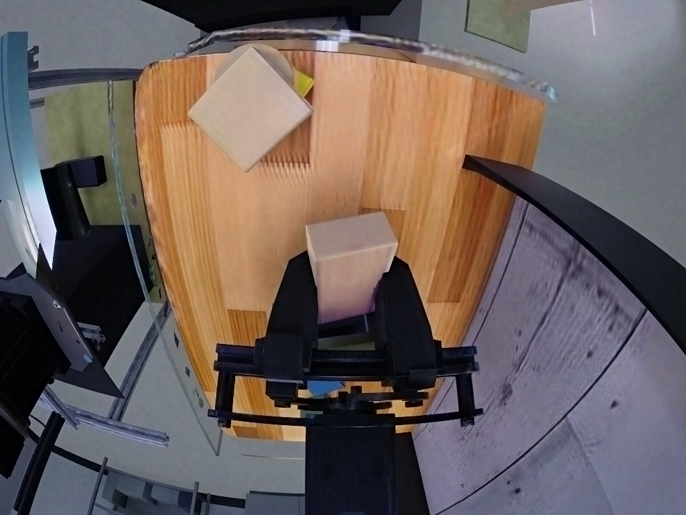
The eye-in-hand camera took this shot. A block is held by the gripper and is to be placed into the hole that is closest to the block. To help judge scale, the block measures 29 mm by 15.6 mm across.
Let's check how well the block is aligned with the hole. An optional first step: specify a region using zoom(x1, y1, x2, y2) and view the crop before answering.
zoom(260, 200, 430, 370)
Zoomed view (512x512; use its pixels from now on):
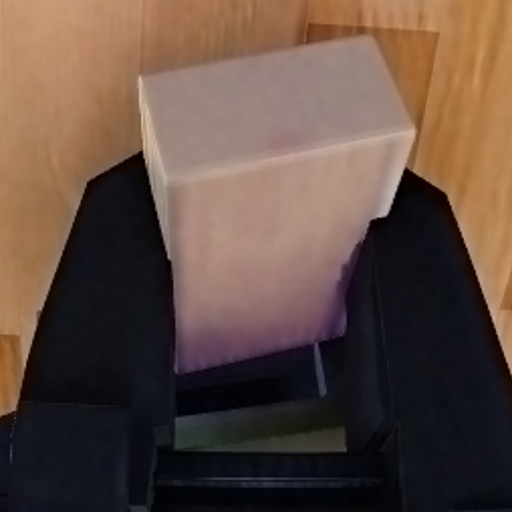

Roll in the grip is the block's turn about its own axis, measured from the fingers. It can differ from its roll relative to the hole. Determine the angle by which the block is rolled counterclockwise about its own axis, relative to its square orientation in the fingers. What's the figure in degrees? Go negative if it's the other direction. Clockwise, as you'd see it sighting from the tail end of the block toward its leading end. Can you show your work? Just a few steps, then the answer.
Across its leading end, its midline runs from (165, 335) to (330, 297)
Square in the fingers, that would run from (163, 315) to (334, 317)
So it's rolled about 15° counterclockwise
Answer: 15

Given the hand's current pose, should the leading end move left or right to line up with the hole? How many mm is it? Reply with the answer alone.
4.8 mm left

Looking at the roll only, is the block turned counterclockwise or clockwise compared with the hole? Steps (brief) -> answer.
Across its leading end, its midline runs from (165, 335) to (330, 297)
Matched to the hole, that would run from (164, 324) to (333, 308)
So it's rolled about 8° counterclockwise
Answer: Counterclockwise

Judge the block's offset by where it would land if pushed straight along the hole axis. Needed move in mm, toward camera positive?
4.5 mm

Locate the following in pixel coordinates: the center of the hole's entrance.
(232, 362)

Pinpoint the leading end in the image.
(249, 316)

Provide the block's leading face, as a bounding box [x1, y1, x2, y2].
[155, 258, 344, 378]

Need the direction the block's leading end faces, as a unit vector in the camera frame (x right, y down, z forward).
[-0.05, 0.54, 0.84]

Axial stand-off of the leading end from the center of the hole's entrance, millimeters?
7.1 mm

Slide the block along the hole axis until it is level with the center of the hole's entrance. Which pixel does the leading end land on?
(253, 332)

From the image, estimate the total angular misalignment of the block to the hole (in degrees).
8
